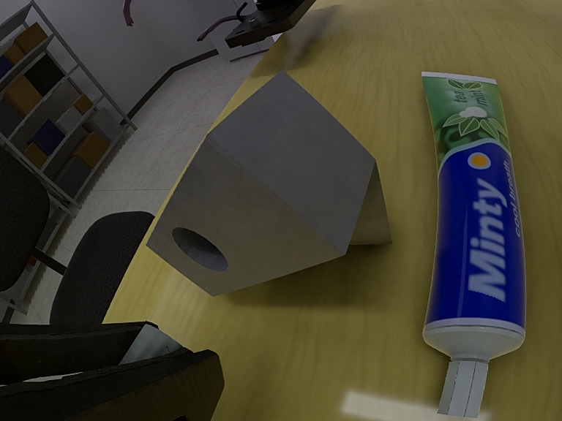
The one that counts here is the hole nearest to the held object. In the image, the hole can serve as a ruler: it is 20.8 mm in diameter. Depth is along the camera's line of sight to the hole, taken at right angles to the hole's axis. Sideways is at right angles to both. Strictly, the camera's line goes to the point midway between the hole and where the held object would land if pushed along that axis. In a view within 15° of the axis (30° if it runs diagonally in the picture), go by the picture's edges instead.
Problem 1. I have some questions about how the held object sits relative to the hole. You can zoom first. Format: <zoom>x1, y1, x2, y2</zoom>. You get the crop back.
<zoom>100, 150, 340, 390</zoom>
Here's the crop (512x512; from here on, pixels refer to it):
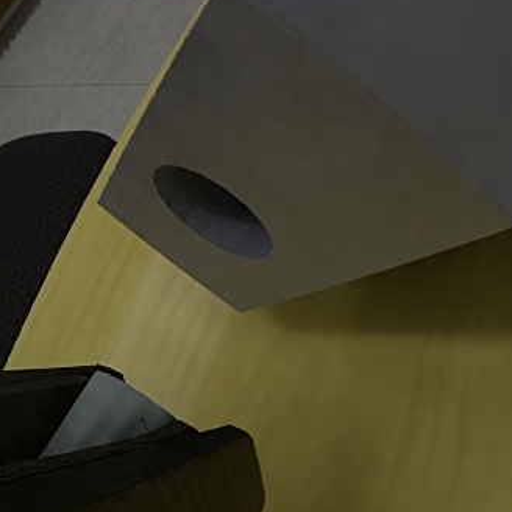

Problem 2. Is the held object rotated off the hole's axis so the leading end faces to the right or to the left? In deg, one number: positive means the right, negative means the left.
+4

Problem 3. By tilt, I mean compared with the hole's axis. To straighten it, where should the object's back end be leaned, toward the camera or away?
It should be leaned away from the camera.

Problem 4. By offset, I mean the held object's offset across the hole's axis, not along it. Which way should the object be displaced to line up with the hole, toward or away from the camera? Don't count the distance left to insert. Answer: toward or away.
away

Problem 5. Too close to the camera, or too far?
Too close.
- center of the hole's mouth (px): [211, 214]
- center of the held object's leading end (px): [157, 416]
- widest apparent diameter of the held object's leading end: 152 px
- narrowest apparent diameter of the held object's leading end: 21 px
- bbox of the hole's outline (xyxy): [153, 165, 272, 259]
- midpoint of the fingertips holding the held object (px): [166, 436]
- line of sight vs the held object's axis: 82°
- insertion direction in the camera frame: [0.40, -0.69, 0.61]
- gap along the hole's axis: 28.9 mm
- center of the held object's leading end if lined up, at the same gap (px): [97, 381]
